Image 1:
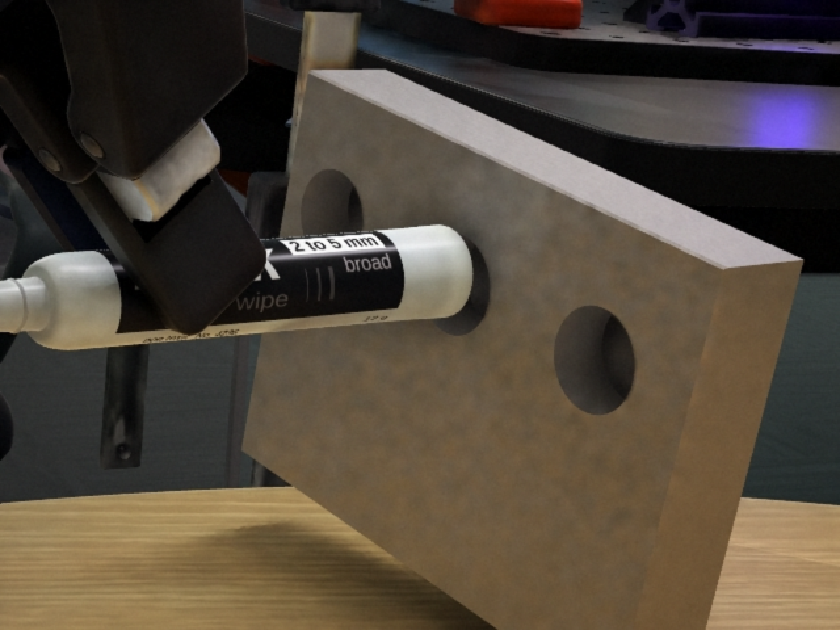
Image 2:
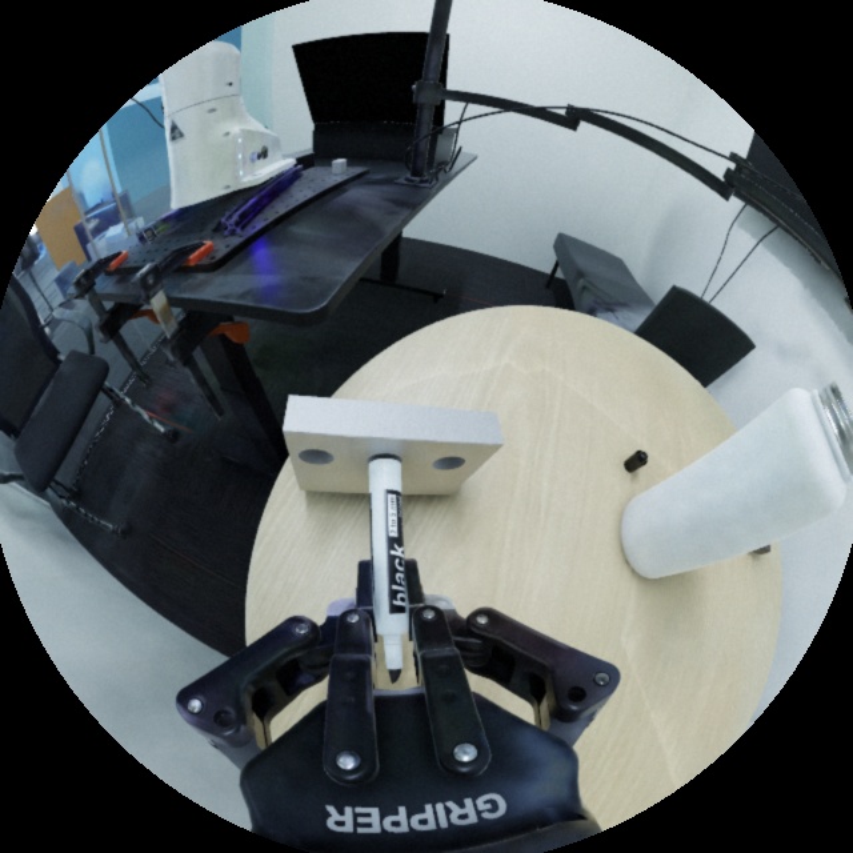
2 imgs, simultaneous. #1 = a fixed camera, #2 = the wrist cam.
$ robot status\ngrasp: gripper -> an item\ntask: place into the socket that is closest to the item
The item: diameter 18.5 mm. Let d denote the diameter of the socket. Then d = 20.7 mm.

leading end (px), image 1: (442, 271)
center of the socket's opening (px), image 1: (454, 284)
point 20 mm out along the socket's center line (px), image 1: (378, 292)
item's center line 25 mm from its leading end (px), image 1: (345, 278)
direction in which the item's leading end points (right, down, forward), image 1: [0.75, -0.07, 0.66]
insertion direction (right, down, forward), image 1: [0.74, -0.08, 0.67]
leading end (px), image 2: (384, 464)
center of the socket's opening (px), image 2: (384, 461)
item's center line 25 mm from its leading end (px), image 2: (385, 506)
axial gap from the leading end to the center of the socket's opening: 3.6 mm
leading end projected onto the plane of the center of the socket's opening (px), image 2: (384, 459)
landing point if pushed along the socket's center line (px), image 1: (456, 269)

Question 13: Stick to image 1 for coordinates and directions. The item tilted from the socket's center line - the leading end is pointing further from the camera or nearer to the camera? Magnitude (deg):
nearer, 1 degree

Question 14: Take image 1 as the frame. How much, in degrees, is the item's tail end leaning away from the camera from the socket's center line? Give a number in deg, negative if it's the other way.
1

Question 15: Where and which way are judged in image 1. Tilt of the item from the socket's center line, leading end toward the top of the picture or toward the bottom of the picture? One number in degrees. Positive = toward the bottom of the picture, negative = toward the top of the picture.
1

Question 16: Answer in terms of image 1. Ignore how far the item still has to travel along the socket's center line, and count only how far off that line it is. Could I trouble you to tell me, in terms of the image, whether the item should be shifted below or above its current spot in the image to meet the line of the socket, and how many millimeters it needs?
Below, 2.8 mm

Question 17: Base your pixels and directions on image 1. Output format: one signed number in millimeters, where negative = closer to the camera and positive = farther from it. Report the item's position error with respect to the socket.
-1.0

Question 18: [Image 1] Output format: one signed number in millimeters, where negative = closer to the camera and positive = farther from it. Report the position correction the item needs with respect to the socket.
1.0
